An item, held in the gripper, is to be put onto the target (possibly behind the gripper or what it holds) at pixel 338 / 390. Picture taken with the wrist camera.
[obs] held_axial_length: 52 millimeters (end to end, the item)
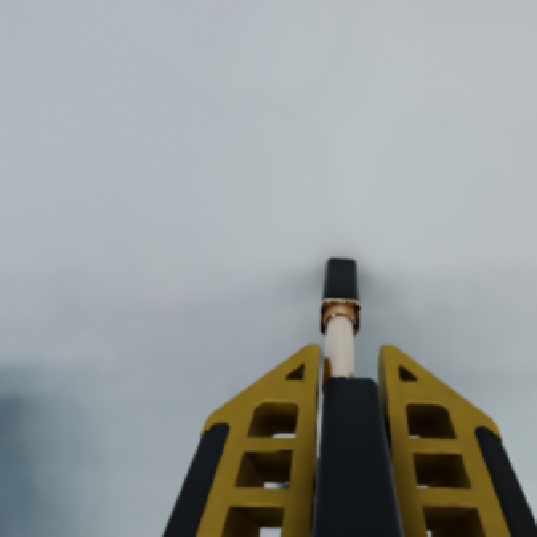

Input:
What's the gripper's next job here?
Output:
Tilt the item's rear end 8° to the far side, pivoting on its leading end. Move the item 3.3 mm left and 3.2 mm to the near side. Then guide it straight on.
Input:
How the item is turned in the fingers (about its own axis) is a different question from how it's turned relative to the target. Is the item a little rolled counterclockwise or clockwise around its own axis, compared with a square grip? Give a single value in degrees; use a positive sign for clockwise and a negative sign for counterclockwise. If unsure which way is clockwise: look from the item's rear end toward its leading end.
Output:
-1
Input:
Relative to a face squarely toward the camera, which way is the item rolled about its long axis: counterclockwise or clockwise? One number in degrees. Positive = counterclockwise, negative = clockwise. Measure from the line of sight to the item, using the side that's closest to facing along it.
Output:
-4
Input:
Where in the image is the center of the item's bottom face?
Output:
[350, 402]
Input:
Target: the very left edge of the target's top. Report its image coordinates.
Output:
[321, 390]
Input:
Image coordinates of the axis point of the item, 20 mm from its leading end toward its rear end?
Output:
[352, 456]
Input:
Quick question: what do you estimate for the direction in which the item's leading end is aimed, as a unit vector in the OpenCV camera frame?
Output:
[-0.01, -0.15, 0.99]
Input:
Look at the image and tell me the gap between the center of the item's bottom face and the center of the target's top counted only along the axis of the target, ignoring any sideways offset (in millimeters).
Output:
1.2
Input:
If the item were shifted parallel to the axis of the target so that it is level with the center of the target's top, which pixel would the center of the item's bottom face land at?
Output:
[350, 399]
